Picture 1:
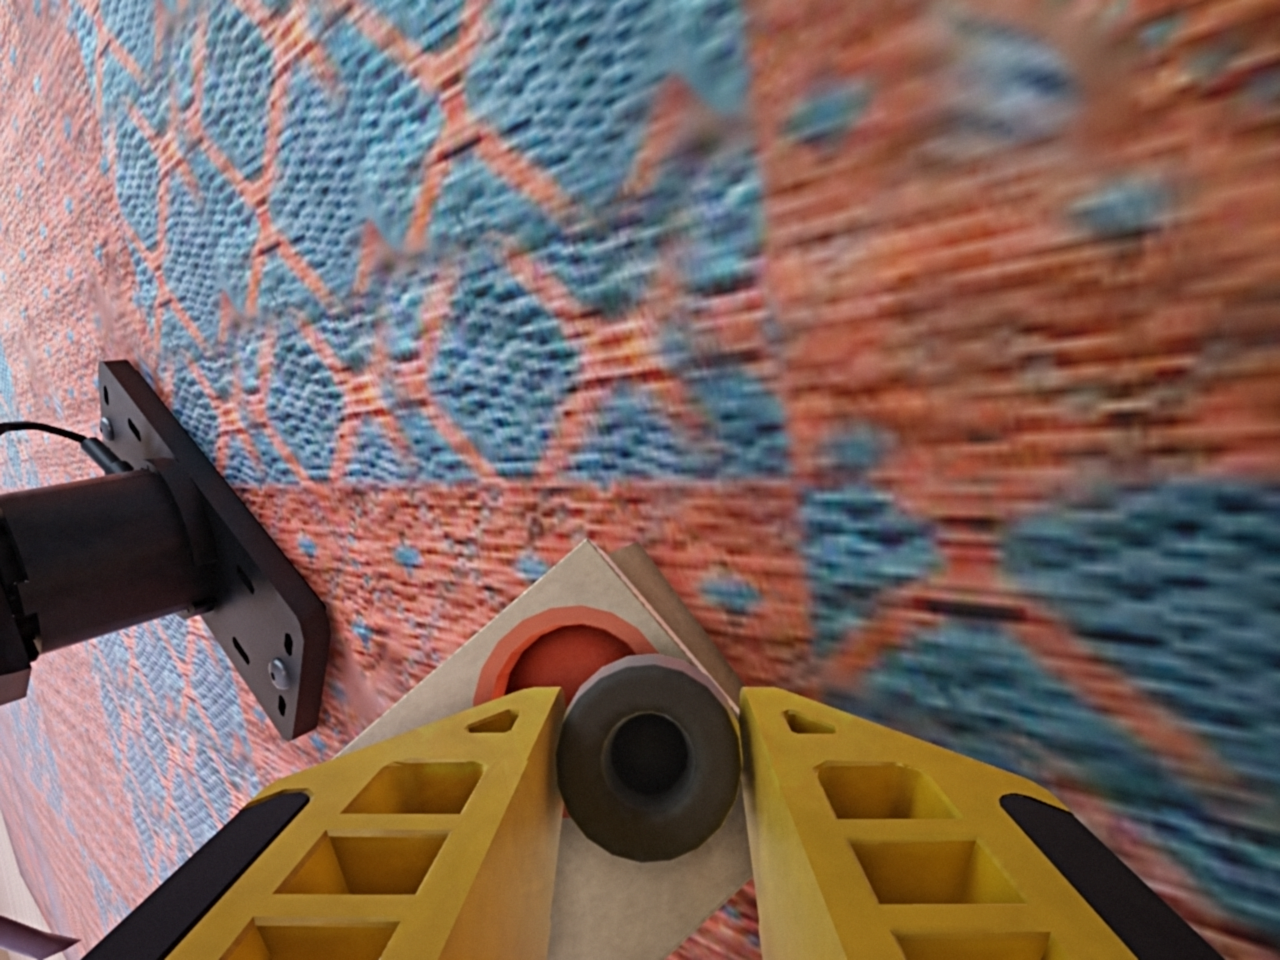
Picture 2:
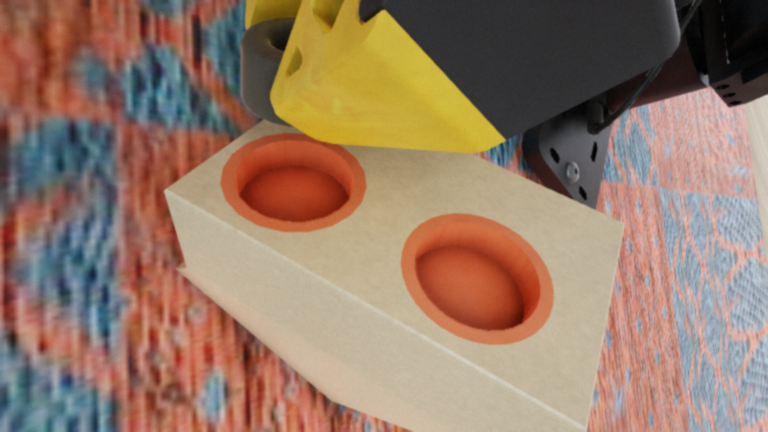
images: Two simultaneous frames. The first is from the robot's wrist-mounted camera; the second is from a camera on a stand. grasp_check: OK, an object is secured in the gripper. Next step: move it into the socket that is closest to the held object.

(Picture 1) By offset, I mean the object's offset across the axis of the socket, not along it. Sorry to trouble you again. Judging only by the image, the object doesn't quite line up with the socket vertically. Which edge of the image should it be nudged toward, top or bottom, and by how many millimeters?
Top, 4 mm

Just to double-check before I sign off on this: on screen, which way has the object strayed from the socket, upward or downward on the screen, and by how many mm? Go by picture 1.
Downward, 4 mm

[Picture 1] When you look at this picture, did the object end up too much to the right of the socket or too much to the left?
right

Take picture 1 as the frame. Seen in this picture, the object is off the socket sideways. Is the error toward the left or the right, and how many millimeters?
Toward the right, 13 mm

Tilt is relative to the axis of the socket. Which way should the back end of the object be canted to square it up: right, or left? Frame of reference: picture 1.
It should be canted left.
